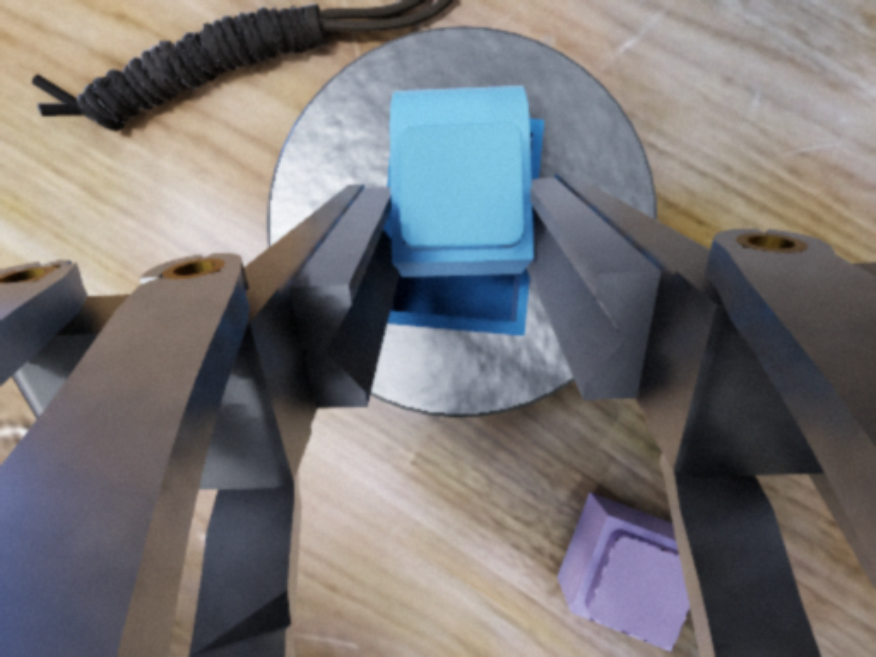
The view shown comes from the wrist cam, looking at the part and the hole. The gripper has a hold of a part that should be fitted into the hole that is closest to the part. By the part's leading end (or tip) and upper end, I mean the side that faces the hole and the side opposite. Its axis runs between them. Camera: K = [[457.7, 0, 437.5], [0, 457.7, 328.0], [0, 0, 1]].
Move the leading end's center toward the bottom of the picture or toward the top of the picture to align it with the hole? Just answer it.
Down
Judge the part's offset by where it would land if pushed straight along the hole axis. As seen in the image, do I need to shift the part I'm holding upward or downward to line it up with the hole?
downward
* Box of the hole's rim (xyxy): [385, 123, 533, 321]
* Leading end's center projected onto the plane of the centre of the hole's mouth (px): (459, 194)
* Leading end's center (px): (459, 186)
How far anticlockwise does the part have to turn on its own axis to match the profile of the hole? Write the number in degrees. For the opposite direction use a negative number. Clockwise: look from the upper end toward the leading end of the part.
-6.4
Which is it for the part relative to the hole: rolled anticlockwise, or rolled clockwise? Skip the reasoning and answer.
Anticlockwise
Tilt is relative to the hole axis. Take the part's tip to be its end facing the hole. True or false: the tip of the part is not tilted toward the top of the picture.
True
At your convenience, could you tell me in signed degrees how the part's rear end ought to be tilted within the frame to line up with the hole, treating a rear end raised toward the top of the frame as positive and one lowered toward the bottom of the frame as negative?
-3.4°
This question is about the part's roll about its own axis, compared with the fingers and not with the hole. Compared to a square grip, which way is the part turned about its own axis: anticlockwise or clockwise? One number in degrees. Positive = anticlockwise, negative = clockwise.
-1.0
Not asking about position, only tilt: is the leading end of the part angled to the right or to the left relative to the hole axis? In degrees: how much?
Left, 0.1°
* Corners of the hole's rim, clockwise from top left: (401, 123), (533, 132), (516, 321), (385, 310)
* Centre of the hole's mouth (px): (458, 222)
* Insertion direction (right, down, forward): [0.04, -0.01, 1.00]
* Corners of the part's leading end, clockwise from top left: (398, 102), (516, 97), (521, 273), (401, 277)
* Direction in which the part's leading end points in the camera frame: [0.04, 0.05, 1.00]
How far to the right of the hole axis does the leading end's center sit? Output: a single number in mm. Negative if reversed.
+0.2
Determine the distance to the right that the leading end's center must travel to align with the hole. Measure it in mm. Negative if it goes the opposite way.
-0.2
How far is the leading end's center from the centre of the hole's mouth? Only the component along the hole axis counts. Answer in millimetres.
Unclear from nearly end-on: roughly 0 to 13 mm. A look from the side would settle it.
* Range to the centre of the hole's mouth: 13.3 cm
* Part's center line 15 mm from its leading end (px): (459, 163)
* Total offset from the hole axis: 7.8 mm
